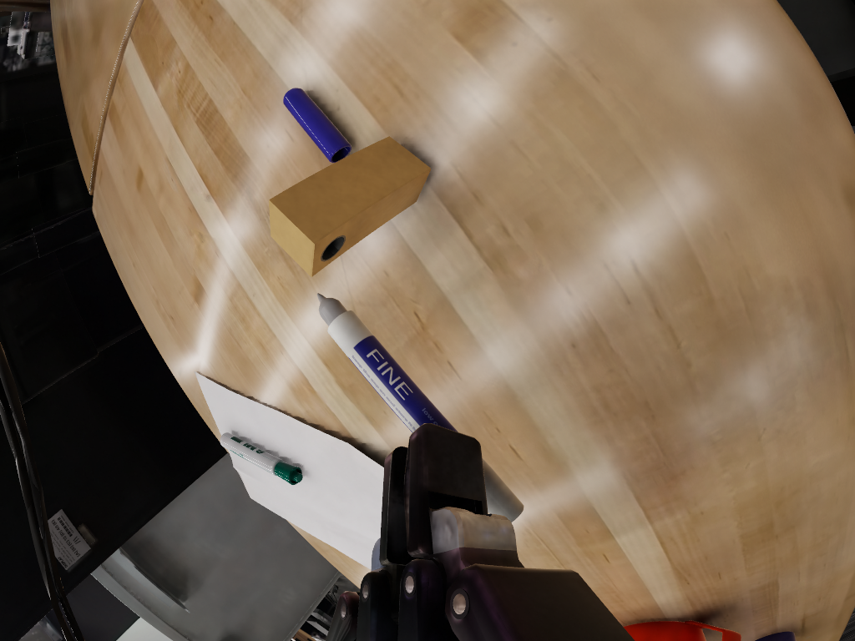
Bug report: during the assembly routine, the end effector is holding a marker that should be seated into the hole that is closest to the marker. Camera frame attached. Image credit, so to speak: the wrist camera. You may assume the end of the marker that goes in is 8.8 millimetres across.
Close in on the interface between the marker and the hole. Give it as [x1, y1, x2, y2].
[220, 220, 410, 410]
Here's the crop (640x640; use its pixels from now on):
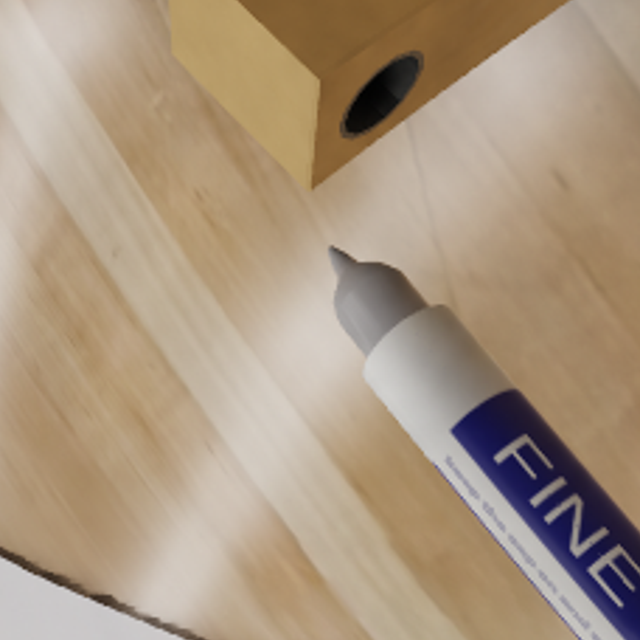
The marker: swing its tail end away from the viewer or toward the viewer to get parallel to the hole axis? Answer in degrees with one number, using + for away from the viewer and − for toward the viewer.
+11
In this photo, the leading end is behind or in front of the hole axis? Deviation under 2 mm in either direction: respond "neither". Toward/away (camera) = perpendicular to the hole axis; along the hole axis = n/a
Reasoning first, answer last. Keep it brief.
Leading end at (330, 247), hole at (382, 95)
Gap along the axis ≈ 5.3 mm
Pushed straight in, it lands at (298, 215)
Its miss has a component of 22.2 px away from the viewer
Scale that way ≈ 3.26 px/mm
Offset = 22.2 / 3.26 = 6.8 mm
Final answer: Behind
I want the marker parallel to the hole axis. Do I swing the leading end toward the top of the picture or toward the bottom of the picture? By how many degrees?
5° down
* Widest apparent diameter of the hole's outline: 101 px
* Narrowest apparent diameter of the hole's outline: 36 px
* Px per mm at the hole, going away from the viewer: 3.4
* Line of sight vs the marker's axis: 61°
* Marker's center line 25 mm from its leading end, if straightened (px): (490, 406)
